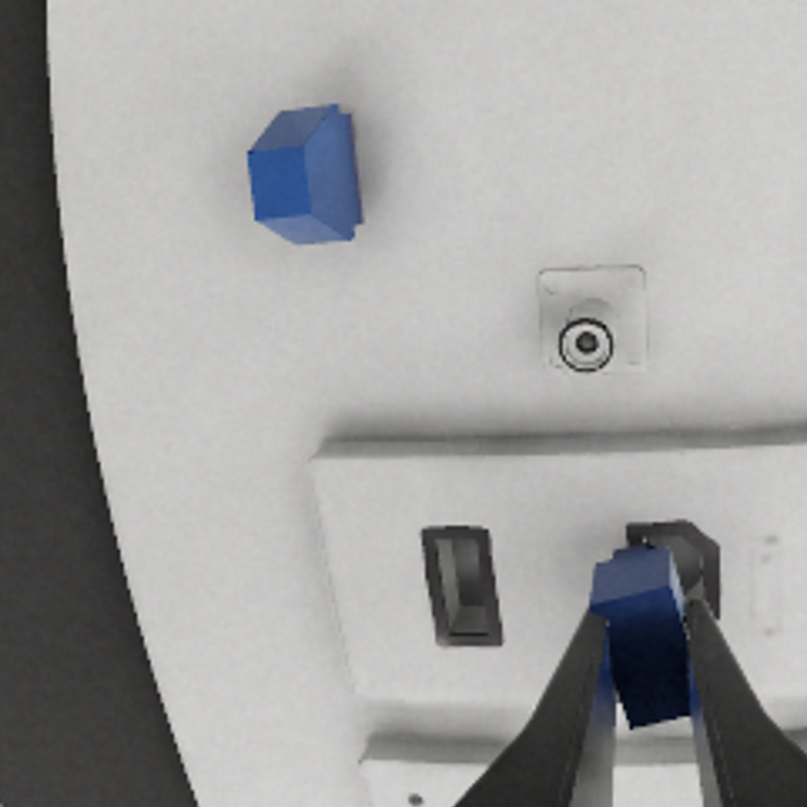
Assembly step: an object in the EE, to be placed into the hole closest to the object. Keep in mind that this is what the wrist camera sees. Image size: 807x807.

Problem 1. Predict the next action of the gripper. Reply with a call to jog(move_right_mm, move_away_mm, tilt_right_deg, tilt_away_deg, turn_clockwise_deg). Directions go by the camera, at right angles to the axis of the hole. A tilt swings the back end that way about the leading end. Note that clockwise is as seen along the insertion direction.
jog(4.3, 0.1, -1, 7, 0)
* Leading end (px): (649, 589)
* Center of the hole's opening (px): (674, 584)
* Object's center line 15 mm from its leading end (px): (649, 625)
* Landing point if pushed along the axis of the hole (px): (649, 583)
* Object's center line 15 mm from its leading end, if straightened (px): (648, 635)
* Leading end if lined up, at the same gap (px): (674, 589)
